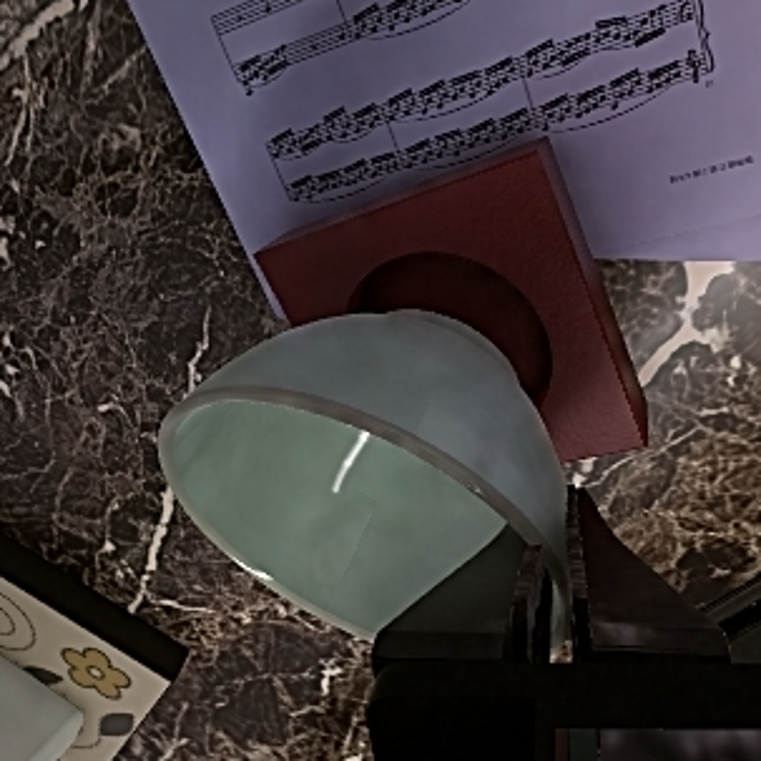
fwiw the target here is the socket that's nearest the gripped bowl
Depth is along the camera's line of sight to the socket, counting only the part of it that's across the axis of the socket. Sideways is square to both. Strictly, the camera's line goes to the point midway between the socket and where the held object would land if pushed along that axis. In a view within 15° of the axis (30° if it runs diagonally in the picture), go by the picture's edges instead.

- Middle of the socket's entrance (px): (444, 355)
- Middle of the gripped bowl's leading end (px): (439, 374)
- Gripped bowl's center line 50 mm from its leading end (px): (372, 508)
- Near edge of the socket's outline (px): (491, 267)
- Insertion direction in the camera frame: [0.20, -0.39, 0.90]
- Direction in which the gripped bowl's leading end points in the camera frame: [0.30, -0.62, 0.72]
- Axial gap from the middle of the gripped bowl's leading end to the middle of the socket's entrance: 9.4 mm
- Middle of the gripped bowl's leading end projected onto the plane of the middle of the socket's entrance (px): (447, 359)
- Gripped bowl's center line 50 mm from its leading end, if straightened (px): (385, 475)
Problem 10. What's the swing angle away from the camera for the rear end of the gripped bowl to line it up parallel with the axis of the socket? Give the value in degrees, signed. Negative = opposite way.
-18
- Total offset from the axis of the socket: 1.9 mm
